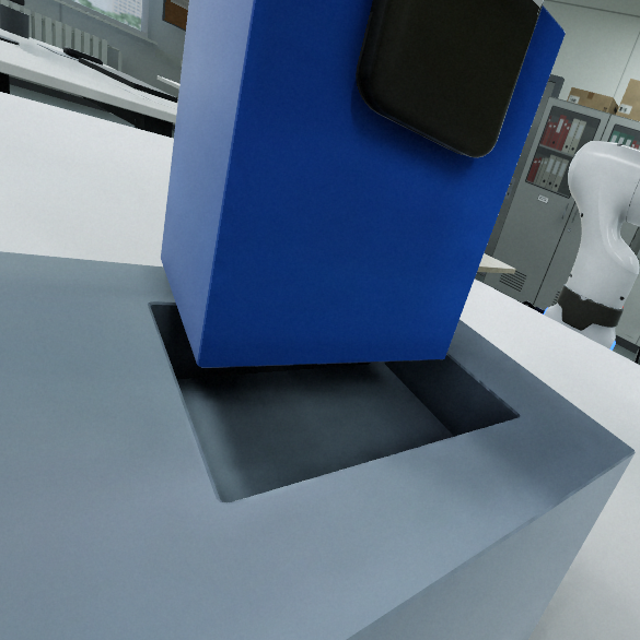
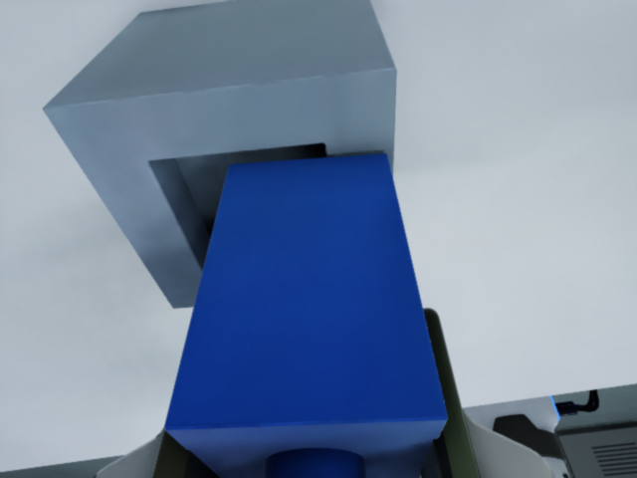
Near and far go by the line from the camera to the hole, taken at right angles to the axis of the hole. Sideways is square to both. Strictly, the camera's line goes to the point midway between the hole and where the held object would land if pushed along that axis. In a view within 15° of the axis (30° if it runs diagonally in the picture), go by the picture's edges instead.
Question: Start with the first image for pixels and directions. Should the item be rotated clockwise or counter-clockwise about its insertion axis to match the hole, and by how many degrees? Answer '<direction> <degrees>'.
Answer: counter-clockwise 2.0
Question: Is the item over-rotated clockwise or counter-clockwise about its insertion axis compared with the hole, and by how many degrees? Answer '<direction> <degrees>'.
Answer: clockwise 2.0
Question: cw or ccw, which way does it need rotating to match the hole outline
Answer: ccw
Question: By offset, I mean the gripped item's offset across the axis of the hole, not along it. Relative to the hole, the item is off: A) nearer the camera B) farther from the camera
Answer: B
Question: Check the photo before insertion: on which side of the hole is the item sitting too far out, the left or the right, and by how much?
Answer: The left, 9 mm
